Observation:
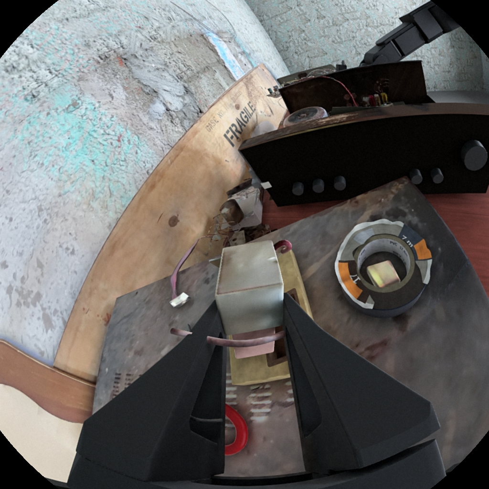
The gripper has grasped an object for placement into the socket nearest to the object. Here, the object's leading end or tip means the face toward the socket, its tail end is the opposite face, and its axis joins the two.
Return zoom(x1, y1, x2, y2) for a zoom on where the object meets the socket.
zoom(140, 220, 370, 450)
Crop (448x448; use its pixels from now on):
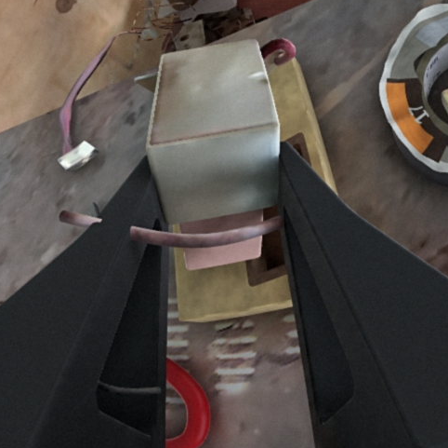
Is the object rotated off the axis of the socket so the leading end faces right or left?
left
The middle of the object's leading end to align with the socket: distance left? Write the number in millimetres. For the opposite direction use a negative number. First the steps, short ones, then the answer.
Leading end at (221, 217), socket at (278, 207)
Gap along the axis ≈ 9.8 mm
Pushed straight in, it lands at (235, 224)
Its miss has a component of 43.6 px left
Scale that way ≈ 2.91 px/mm
Offset = 43.6 / 2.91 = 15.0 mm
So: -15.0
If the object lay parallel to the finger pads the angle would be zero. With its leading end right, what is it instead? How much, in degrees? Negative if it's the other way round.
0
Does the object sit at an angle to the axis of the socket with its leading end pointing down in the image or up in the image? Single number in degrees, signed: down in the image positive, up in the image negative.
21
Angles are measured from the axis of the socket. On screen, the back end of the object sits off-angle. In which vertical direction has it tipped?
Up
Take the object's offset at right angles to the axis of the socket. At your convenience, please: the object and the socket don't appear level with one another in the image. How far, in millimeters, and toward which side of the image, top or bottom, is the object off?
Toward the bottom, 3.0 mm
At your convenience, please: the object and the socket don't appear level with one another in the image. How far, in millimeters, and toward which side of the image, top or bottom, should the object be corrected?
Toward the top, 3.0 mm
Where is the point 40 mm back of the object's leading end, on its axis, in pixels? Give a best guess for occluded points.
(207, 116)
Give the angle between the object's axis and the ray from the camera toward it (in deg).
38 deg
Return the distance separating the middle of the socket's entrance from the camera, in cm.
13.4 cm
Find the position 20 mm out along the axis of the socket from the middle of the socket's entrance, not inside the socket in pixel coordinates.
(252, 189)
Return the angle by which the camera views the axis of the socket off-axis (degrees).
26 deg
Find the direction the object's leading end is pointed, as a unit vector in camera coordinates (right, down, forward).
[0.12, 0.88, 0.47]
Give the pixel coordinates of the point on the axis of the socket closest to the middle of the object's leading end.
(266, 199)
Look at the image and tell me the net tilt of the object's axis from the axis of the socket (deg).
31 deg
